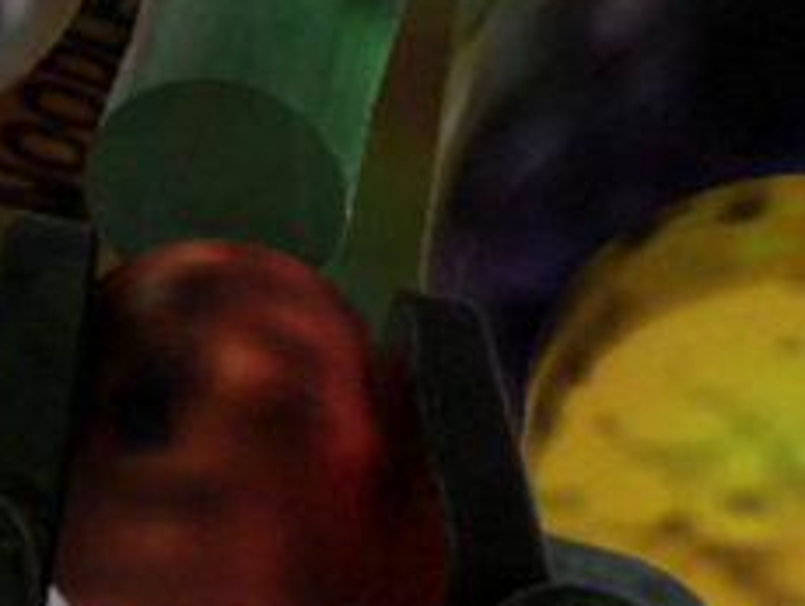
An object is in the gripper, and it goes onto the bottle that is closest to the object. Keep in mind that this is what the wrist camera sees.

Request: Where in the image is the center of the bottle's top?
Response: (216, 197)

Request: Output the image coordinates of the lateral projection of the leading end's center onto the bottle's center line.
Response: (182, 312)

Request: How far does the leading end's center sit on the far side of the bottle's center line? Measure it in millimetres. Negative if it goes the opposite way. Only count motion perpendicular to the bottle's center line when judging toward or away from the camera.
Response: 5.5

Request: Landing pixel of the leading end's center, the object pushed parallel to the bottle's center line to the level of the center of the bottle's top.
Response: (246, 264)

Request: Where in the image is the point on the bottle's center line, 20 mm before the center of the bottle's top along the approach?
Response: (170, 354)

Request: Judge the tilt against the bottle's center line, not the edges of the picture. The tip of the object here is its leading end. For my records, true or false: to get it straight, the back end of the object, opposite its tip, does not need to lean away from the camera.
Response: False

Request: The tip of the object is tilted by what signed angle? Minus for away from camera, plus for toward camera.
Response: -7°

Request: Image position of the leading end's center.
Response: (215, 381)

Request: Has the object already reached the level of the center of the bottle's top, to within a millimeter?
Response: no

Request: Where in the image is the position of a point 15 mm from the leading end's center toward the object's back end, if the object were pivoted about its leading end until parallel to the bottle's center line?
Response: (180, 518)

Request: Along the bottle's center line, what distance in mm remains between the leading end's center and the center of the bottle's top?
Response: 15.0 mm

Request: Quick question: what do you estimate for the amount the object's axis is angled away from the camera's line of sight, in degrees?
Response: 34 deg

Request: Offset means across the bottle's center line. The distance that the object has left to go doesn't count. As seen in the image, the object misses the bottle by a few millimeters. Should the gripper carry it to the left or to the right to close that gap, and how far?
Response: To the left, 3.7 mm

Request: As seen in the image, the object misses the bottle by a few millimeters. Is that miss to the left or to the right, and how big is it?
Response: To the right, 3.7 mm

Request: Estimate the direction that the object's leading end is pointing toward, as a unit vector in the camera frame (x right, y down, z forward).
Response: [0.00, -0.54, 0.84]

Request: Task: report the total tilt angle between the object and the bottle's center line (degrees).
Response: 10 deg
